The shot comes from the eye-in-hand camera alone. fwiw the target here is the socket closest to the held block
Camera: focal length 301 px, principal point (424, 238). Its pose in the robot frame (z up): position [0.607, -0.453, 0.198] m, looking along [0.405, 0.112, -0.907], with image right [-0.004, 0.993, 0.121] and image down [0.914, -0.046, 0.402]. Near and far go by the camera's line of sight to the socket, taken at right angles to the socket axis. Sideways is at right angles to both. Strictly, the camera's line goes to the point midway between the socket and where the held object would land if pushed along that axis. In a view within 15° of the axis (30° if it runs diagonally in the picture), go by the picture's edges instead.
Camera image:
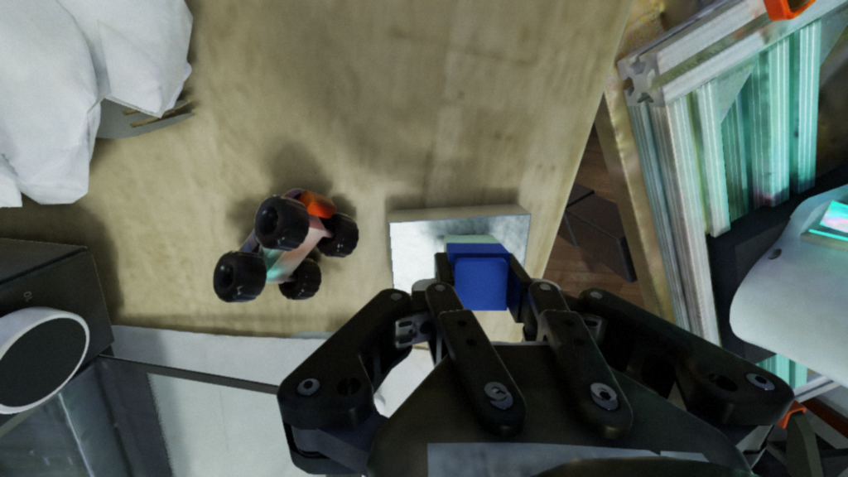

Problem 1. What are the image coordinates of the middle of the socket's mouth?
(458, 256)
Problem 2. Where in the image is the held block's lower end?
(467, 258)
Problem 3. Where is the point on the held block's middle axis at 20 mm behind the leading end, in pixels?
(473, 268)
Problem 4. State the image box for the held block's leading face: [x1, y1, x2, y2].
[443, 234, 493, 281]
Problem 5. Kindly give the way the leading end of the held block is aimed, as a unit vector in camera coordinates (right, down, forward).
[-0.01, -0.23, 0.97]
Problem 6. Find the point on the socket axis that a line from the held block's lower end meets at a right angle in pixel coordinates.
(460, 262)
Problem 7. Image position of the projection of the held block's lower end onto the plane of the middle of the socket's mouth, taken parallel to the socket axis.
(465, 253)
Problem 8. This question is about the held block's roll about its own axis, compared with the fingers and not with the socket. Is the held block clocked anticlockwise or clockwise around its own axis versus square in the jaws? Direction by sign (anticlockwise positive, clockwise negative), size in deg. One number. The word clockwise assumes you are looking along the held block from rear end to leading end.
0
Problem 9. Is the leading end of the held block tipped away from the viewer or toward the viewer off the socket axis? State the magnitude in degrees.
12° away
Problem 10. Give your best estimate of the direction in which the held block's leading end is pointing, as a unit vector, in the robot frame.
[0.18, 0.11, -0.98]
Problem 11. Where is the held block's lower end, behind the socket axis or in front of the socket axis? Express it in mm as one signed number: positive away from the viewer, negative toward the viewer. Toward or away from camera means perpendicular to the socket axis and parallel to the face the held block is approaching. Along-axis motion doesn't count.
0
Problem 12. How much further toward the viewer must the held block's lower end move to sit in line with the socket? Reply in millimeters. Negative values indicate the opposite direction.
0
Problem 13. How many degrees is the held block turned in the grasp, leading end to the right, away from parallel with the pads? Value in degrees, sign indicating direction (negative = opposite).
0
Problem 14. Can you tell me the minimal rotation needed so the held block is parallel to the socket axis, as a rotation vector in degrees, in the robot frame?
[-6, 10, 0]
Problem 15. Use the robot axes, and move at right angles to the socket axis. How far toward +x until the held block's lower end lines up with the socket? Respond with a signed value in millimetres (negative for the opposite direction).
2
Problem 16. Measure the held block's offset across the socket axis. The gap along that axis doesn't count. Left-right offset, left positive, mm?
-5 mm
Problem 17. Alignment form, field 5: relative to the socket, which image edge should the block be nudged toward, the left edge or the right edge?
Left edge
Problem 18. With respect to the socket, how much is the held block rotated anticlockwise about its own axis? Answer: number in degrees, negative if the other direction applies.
-2
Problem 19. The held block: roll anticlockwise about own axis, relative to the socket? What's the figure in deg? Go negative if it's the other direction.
-2
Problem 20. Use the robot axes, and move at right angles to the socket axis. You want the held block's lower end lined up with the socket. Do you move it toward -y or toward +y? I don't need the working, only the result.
-y
